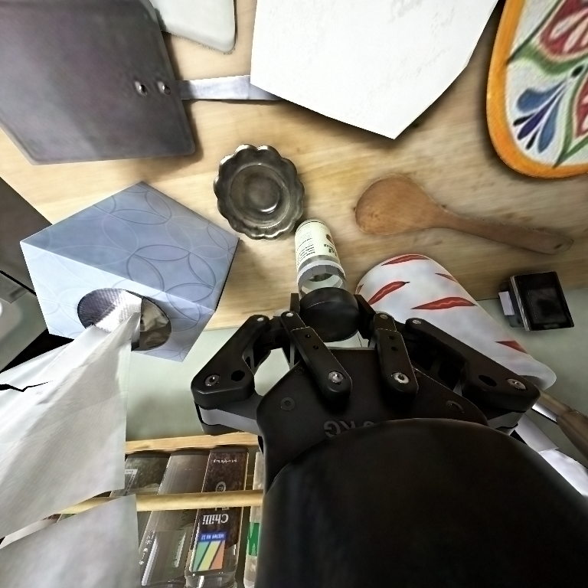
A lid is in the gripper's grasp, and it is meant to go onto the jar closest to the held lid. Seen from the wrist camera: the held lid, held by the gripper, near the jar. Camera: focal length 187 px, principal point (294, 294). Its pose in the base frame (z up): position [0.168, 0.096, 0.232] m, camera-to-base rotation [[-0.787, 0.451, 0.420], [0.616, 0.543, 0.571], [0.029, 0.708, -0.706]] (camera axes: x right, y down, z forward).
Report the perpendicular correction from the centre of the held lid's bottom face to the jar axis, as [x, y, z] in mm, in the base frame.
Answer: [-0.1, 0.3, 0.0]

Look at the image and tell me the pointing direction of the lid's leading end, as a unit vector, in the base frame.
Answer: [0.02, 0.07, -1.00]

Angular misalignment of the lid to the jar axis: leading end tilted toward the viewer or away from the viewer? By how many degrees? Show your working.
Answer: Leading end at (326, 310)
10 mm back along its center line: (327, 319)
If it were straight, that would be at (328, 319)
The difference has a component of 0.5 px toward the viewer
At about 0.74 px/mm, that's 0.5 / 0.74 = 0.7 mm
Its tail end leans asin(0.7 / 10) = 4° that way, so its leading end points away from the viewer
Answer: away, 4°

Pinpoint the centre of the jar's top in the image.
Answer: (322, 291)

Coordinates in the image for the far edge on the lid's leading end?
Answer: (329, 328)

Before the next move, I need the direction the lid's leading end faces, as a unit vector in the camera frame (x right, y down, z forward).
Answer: [0.00, -0.66, 0.75]

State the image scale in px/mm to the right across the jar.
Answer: 1.1

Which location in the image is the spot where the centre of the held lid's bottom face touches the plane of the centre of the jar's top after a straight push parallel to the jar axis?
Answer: (322, 290)

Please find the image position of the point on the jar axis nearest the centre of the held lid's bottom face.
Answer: (326, 310)
